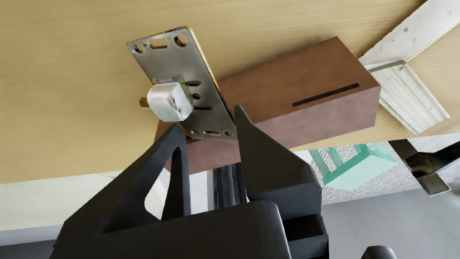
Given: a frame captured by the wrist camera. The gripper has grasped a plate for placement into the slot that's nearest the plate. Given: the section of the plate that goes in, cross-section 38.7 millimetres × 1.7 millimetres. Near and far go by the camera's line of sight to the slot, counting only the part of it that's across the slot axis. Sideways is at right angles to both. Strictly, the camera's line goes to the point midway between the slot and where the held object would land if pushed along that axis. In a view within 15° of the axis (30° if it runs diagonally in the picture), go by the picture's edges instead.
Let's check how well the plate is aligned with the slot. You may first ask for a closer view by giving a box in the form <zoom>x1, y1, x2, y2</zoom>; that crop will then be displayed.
<zoom>70, 10, 290, 230</zoom>
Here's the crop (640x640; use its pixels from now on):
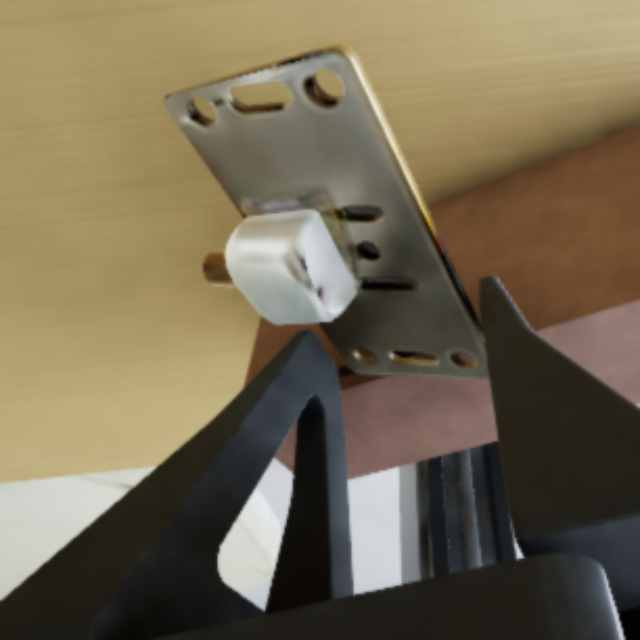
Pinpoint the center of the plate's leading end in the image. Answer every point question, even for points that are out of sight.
(423, 376)
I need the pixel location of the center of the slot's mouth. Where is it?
(410, 350)
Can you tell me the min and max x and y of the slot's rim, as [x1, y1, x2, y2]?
[337, 320, 488, 378]
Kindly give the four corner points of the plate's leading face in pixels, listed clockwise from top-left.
(358, 369), (498, 377), (496, 383), (356, 375)
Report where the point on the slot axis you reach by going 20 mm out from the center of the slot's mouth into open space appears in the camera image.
(372, 296)
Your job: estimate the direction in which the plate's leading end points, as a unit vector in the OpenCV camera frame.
[0.30, 0.65, 0.70]
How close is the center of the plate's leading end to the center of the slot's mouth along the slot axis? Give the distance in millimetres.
4.1 mm
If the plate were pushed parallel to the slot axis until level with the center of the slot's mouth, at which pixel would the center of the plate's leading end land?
(430, 386)
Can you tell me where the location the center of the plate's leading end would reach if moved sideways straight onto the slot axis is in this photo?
(403, 340)
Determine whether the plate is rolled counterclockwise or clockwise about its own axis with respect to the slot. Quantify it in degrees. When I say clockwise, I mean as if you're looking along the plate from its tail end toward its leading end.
Clockwise, 21°
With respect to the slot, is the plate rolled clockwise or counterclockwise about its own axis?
Clockwise
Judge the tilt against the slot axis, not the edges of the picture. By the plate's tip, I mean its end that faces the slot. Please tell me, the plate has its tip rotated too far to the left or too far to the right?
Too far to the left.
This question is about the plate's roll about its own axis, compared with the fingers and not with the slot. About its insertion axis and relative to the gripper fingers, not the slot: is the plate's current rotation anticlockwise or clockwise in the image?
clockwise
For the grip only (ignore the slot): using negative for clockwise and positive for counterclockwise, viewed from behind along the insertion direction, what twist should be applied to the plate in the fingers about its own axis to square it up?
23°
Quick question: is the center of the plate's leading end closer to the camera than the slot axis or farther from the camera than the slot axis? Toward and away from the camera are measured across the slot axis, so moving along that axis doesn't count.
Closer
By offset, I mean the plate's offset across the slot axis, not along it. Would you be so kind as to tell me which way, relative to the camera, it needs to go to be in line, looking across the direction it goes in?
Away from the camera
